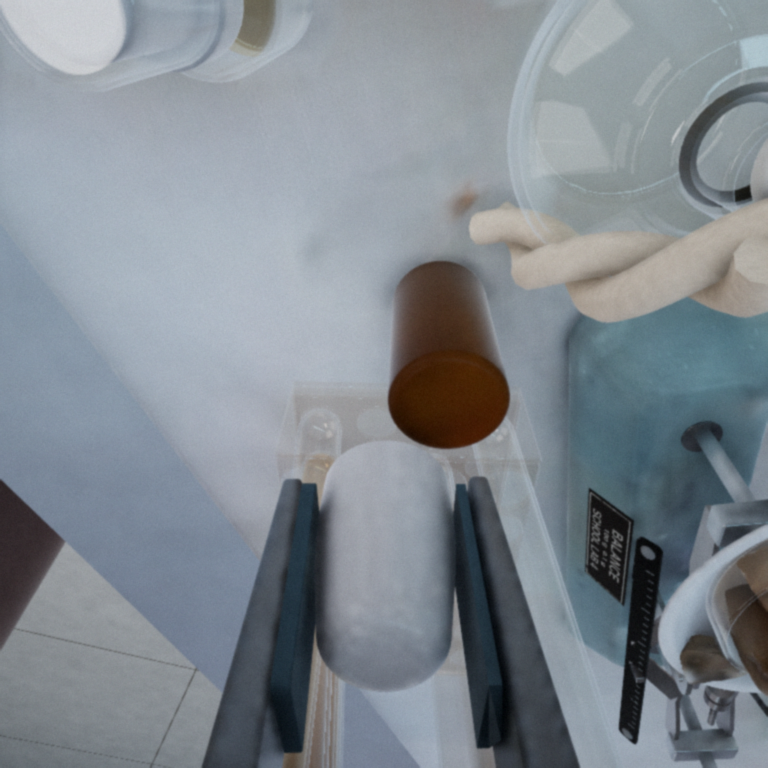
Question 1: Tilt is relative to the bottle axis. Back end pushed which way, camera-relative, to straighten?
Away from the camera.
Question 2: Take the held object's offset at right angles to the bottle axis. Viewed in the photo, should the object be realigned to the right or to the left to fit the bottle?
Right
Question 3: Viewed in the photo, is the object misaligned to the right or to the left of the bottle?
Left
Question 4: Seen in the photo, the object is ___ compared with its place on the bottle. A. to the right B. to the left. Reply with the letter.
B
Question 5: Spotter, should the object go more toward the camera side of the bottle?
Yes
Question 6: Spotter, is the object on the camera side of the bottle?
No
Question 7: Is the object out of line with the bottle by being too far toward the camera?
No
